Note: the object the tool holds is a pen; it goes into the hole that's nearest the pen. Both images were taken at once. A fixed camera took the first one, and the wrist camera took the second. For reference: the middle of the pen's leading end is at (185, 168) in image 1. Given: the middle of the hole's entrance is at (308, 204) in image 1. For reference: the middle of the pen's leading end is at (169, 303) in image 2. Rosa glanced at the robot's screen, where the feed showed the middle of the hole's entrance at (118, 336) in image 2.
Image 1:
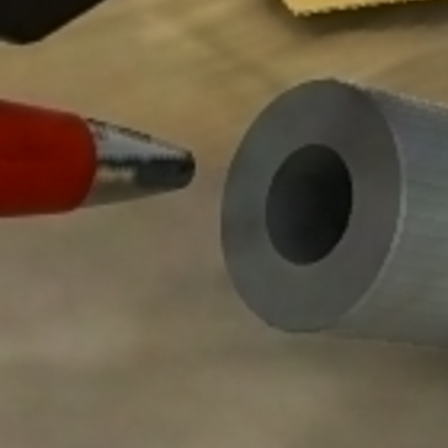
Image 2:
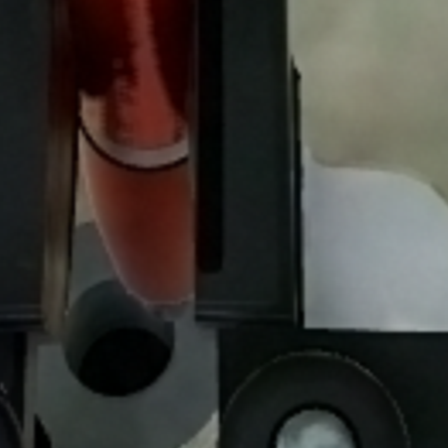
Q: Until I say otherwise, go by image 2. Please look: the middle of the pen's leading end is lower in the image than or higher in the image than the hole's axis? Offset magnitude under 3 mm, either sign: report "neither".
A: neither

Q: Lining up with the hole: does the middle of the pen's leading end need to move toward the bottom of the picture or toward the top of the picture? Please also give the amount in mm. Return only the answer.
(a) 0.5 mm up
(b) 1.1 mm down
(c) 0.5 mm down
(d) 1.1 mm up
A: b

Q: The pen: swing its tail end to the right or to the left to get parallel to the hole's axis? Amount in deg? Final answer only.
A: 1 deg right

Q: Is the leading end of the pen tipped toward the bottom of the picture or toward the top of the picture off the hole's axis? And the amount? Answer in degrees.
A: 6 deg down
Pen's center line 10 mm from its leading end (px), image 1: (107, 164)
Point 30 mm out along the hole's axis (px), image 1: (86, 163)
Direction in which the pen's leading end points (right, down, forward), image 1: [0.60, 0.06, 0.80]
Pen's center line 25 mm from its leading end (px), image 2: (161, 219)
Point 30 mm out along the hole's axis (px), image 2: (105, 276)
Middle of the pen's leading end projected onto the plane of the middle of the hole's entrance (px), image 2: (171, 326)
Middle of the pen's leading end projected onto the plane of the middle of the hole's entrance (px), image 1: (272, 184)
